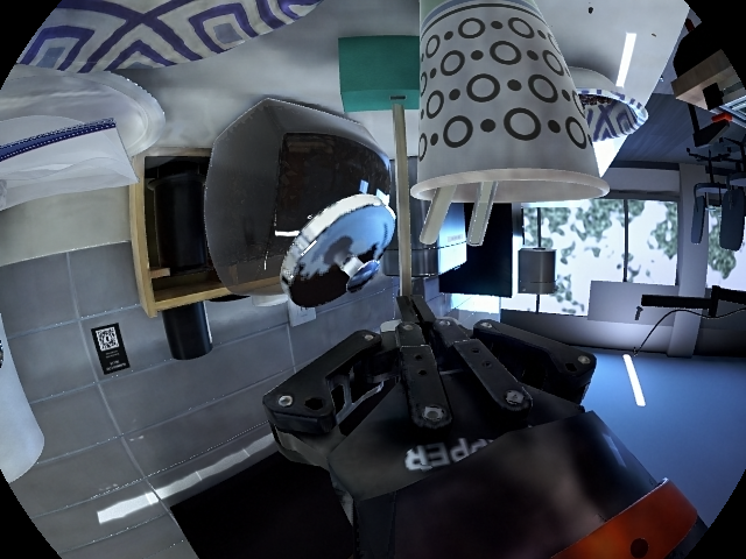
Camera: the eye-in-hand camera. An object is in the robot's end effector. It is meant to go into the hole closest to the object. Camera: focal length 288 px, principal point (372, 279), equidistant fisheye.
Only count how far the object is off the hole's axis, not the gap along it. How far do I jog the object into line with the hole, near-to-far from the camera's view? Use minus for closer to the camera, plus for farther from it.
+3.1 mm
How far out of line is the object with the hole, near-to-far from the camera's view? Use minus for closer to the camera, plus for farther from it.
-3.1 mm
